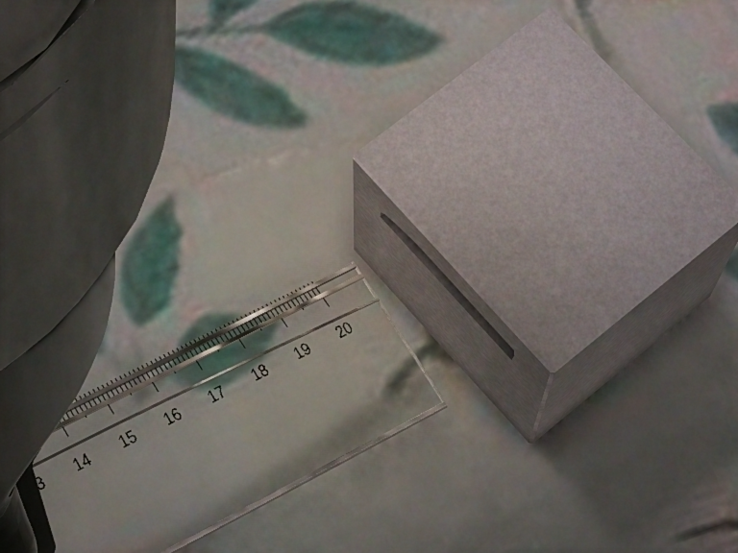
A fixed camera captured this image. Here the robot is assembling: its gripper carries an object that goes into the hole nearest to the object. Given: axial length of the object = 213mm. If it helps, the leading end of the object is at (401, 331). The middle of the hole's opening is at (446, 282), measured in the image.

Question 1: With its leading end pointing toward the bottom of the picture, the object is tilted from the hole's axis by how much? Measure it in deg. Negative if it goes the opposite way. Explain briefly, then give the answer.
Leading end at (401, 331)
50 mm back along its center line: (187, 442)
If it were straight, that would be at (209, 483)
The difference has a component of 45.5 px toward the top of the picture
At about 5.05 px/mm, that's 45.5 / 5.05 = 9.0 mm
Its rear end leans asin(9.0 / 50) = 10° that way, so its leading end points toward the bottom of the picture
=> +10
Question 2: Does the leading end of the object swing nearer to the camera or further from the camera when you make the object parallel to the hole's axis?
Nearer
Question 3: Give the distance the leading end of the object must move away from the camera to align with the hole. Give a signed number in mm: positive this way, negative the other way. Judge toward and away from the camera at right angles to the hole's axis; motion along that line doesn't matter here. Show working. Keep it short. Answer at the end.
Leading end at (401, 331), hole at (446, 282)
Gap along the axis ≈ 12.2 mm
Pushed straight in, it lands at (445, 296)
Its miss has a component of 9.1 px further from the camera
Scale that way ≈ 1.32 px/mm
Offset = 9.1 / 1.32 = 6.9 mm
=> -6.9
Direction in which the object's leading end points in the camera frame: [0.85, -0.43, 0.32]
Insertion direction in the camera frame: [0.77, -0.59, 0.24]
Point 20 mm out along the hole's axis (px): (370, 341)
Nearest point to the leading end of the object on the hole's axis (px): (400, 318)
